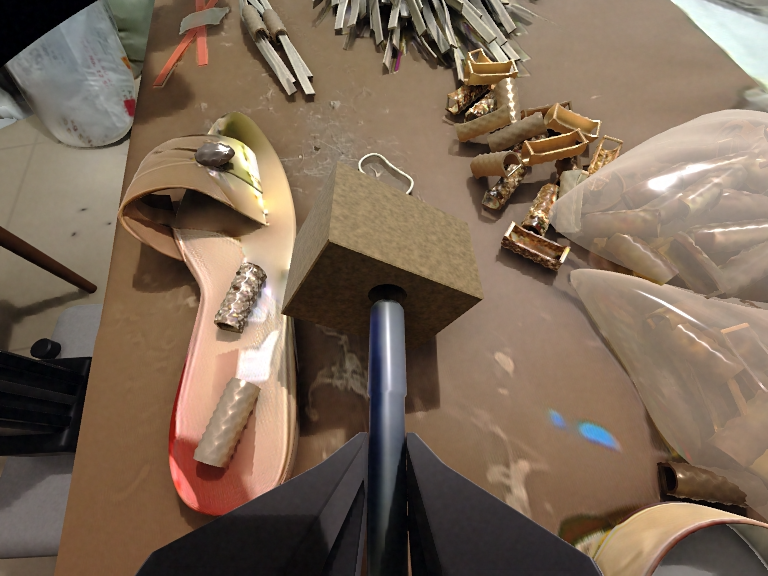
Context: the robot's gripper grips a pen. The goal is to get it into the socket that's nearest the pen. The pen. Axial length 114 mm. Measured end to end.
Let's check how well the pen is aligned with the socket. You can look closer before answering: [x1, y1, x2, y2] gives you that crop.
[300, 260, 490, 450]
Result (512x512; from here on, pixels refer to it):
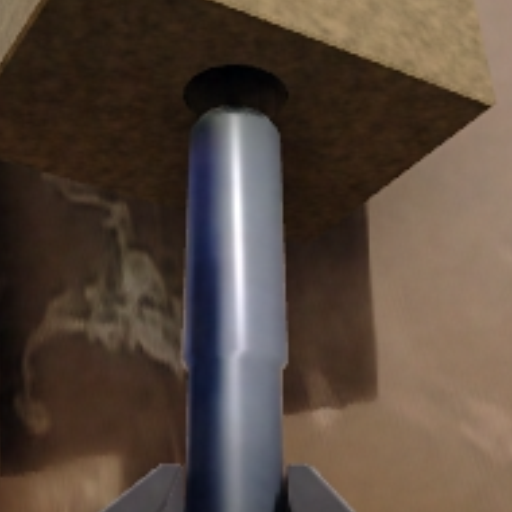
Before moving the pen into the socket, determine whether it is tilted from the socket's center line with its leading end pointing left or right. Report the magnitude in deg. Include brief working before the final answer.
Leading end at (234, 121)
30 mm back along its center line: (234, 327)
If it were straight, that would be at (238, 318)
The difference has a component of 4.1 px left
At about 7.91 px/mm, that's 4.1 / 7.91 = 0.5 mm
Its tail end leans asin(0.5 / 30) = 1° that way, so its leading end points right
Answer: Right, 1°
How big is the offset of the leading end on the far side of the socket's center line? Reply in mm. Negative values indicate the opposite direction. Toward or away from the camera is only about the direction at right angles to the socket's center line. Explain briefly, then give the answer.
Leading end at (234, 121), socket at (235, 96)
Gap along the axis ≈ 1.7 mm
Pushed straight in, it lands at (234, 112)
Its miss has a component of 15.4 px away from the camera
Scale that way ≈ 4.12 px/mm
Offset = 15.4 / 4.12 = 3.7 mm
Answer: 3.7
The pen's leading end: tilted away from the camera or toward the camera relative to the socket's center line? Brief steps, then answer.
If it were straight, the pen would be seen about 55° from end-on
It's seen about 61° from end-on
Its tail end leans 61 - 55 = 6° away from the camera, so its leading end points toward the camera
Answer: Toward
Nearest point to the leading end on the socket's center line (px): (236, 106)
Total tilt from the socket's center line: 7°
